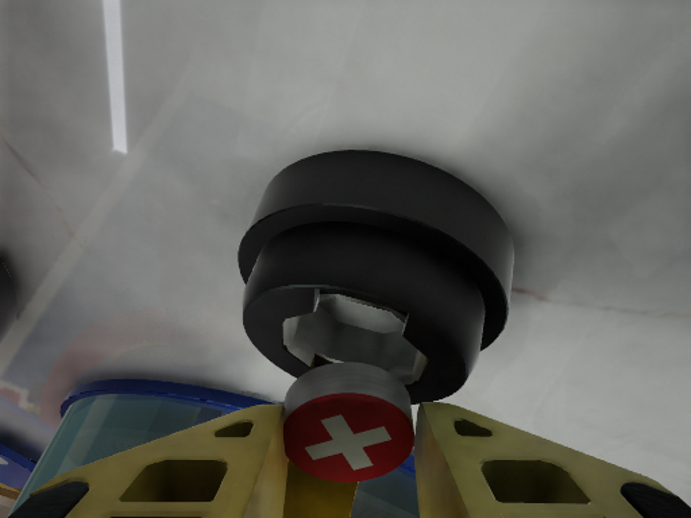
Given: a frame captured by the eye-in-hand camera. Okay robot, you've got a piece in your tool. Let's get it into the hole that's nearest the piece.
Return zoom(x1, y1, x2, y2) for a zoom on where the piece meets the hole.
zoom(200, 170, 510, 480)
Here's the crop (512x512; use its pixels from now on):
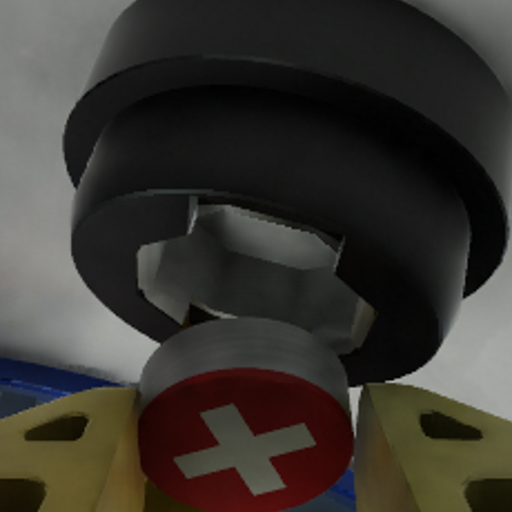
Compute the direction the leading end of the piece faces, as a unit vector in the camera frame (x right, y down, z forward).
[0.00, -0.57, 0.82]
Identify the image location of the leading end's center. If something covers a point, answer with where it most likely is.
(243, 388)
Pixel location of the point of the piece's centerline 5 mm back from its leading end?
(243, 426)
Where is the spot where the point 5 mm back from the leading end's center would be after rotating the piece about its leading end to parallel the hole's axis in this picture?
(231, 433)
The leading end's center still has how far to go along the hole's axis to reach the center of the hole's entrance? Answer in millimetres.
8.3 mm
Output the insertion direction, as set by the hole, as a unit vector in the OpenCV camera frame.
[0.25, -0.78, 0.57]
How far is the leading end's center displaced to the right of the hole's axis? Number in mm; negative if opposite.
1.8
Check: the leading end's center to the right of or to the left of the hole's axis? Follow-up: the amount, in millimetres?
1.8 mm right
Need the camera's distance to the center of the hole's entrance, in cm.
10.3 cm
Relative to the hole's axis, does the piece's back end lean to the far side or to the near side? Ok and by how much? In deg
21 degrees to the near side
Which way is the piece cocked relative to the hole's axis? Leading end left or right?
left
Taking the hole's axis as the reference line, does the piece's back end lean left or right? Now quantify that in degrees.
12 degrees right
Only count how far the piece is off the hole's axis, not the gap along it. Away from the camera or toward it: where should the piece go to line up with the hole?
Toward it
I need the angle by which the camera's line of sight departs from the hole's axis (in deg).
63
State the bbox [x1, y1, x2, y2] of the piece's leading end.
[140, 314, 347, 454]
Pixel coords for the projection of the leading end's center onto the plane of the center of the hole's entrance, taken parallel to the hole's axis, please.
(262, 319)
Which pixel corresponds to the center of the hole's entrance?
(251, 295)
